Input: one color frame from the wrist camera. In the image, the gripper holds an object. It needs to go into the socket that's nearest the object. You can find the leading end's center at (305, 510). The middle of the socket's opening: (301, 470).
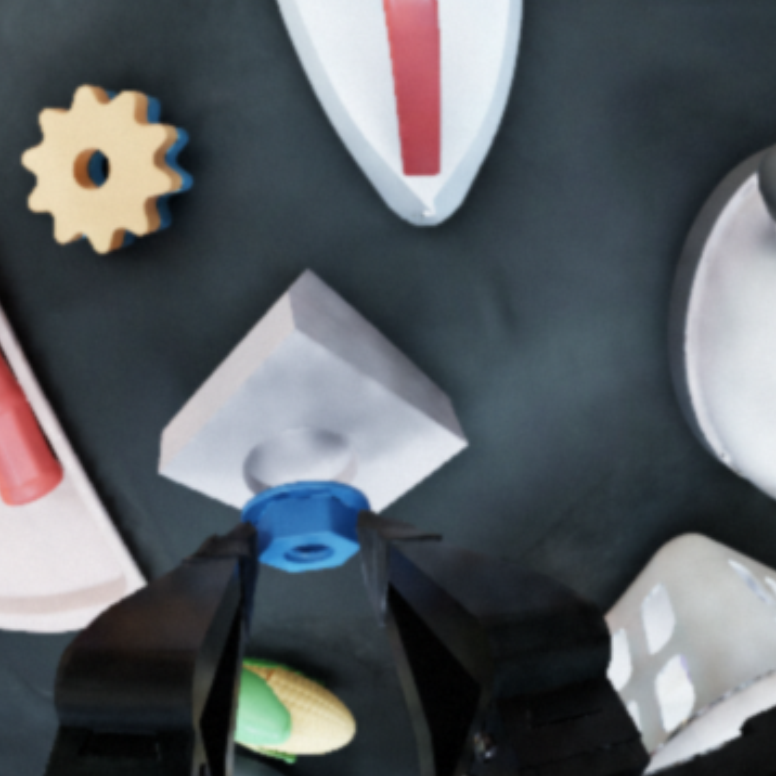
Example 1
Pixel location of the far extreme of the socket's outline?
(306, 506)
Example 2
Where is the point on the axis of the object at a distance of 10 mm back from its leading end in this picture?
(308, 545)
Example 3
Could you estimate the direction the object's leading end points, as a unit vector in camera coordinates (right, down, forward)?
[-0.04, -0.83, 0.56]
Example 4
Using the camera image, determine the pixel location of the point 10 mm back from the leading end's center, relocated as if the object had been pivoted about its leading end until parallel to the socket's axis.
(309, 541)
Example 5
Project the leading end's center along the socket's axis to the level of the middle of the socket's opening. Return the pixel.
(297, 452)
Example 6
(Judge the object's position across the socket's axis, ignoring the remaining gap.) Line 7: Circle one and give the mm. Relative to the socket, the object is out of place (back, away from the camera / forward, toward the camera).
Forward, toward the camera, 8.0 mm
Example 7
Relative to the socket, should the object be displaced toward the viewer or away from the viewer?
Away from the viewer
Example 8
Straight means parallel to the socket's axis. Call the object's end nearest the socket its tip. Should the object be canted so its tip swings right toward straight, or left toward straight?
Left
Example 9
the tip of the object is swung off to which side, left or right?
right
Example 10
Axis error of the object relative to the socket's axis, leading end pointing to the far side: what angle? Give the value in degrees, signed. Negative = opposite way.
-12
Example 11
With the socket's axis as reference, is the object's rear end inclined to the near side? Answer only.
no
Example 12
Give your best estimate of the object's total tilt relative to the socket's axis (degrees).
12°
